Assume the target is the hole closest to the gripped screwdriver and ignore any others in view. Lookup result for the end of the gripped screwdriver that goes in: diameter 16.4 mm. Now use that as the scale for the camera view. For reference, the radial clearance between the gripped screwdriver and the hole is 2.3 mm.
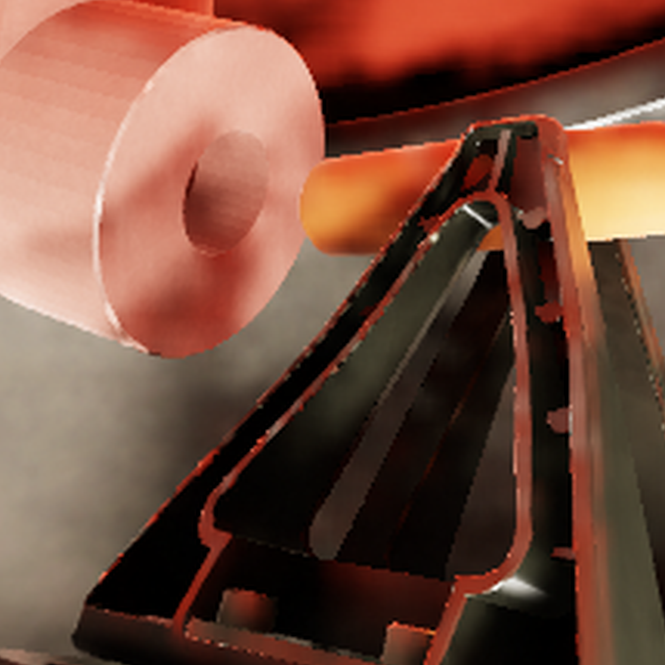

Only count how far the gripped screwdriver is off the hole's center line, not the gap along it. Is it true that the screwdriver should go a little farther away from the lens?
No
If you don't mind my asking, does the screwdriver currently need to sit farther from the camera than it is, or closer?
closer
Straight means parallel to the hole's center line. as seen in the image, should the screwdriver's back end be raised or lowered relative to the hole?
it should be lowered.
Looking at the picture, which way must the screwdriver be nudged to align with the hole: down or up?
Down
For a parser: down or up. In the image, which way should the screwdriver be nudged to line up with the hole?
down
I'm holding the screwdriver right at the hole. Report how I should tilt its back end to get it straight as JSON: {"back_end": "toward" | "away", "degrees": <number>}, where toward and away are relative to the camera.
{"back_end": "away", "degrees": 11}
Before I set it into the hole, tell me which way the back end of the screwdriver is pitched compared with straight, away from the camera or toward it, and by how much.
Toward the camera by 11°
